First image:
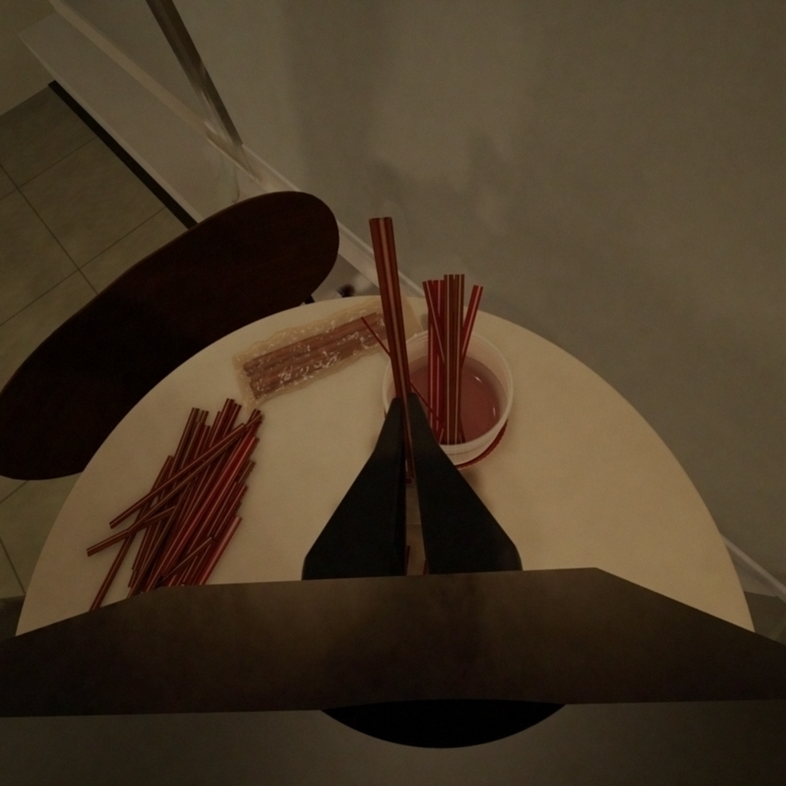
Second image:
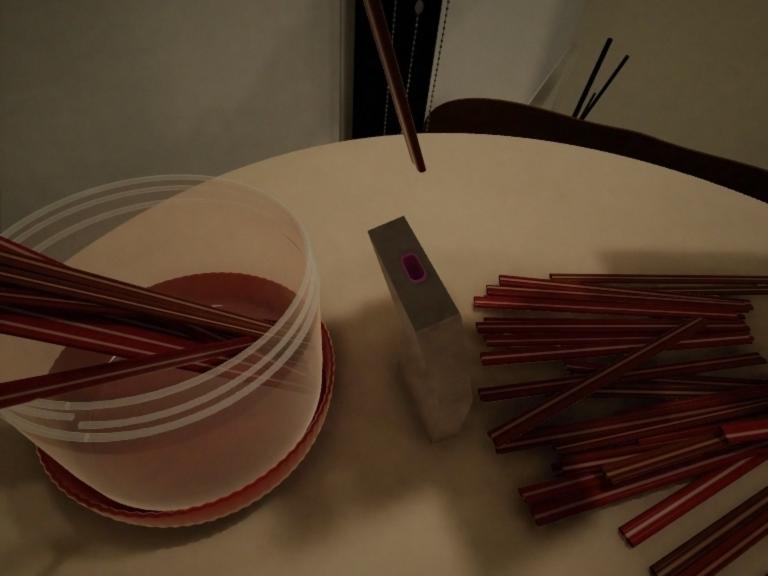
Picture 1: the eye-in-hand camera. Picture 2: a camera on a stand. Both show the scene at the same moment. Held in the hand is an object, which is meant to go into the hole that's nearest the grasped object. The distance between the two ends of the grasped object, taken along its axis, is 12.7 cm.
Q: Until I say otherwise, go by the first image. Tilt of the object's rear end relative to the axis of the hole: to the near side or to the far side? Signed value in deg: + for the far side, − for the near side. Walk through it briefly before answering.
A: Leading end at (414, 476)
50 mm back along its center line: (406, 411)
If it were straight, that would be at (403, 418)
The difference has a component of 6.8 px to the far side
At about 2.02 px/mm, that's 6.8 / 2.02 = 3.4 mm
Its rear end leans asin(3.4 / 50) = 4° that way, so its leading end points to the near side
So: 4

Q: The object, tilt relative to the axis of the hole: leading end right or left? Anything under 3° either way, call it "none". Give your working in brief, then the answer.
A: Leading end at (414, 476)
50 mm back along its center line: (406, 411)
If it were straight, that would be at (403, 418)
The difference has a component of 4.0 px right
At about 2.5 px/mm, that's 4.0 / 2.5 = 1.6 mm
Its rear end leans asin(1.6 / 50) = 2° that way, so its leading end points left
So: none

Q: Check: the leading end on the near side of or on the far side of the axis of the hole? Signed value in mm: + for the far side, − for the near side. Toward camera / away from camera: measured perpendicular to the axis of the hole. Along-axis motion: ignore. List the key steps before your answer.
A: The first image: leading end at (414, 476), hole at (405, 481)
The second image: leading end at (418, 164), hole at (413, 267)
Let g be the gap along the axis, d the offset away from the first image's camera, and s the offset to the right in the first image
s ≈ 5.5 mm
In the first image it looks 1.3 mm out along the axis: 0.45 g + 0.89 d - 0.02 s = 1.3
In the second image it looks 20.5 mm out along the axis: 0.63 g - 0.3 d + 0.72 s = 20.5
Solving: g = 21.8 mm, d = -9.4 mm
So: -9.4
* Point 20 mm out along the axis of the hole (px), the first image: (401, 463)
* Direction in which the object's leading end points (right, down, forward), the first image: [0.11, 0.68, 0.72]
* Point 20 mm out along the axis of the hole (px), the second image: (397, 206)
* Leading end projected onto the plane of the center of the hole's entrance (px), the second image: (431, 234)
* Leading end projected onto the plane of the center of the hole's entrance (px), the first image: (418, 494)

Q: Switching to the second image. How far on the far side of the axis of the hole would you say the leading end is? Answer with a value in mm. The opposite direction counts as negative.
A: 8.9

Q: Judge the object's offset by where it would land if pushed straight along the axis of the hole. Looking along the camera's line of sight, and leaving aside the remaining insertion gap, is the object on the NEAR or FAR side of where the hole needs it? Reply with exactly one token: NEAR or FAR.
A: FAR
